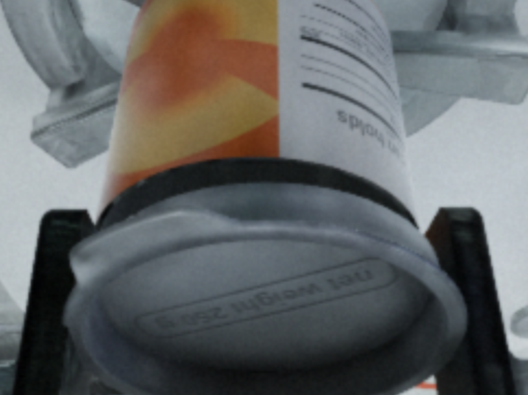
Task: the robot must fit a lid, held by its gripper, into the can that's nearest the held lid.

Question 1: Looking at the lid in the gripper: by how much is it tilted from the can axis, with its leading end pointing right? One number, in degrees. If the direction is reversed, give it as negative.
-1

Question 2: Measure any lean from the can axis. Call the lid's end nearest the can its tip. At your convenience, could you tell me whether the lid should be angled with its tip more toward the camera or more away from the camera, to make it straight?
Toward

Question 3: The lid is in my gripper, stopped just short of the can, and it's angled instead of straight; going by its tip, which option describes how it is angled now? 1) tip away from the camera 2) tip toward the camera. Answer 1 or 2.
1

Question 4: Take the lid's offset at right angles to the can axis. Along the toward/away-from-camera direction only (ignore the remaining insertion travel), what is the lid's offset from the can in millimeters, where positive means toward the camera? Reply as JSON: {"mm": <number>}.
{"mm": 10.8}

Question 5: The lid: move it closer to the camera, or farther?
Farther

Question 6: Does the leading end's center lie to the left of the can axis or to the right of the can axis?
Right

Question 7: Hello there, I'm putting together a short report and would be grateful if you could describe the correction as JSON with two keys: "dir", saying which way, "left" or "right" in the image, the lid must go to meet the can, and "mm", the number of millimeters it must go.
{"dir": "left", "mm": 1.5}

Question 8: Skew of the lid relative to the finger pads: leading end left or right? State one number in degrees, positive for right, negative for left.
1
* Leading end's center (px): (264, 294)
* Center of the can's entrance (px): (257, 255)
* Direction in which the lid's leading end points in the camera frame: [-0.01, -0.76, 0.66]
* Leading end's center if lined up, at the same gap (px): (256, 320)
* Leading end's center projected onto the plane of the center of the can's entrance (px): (265, 226)
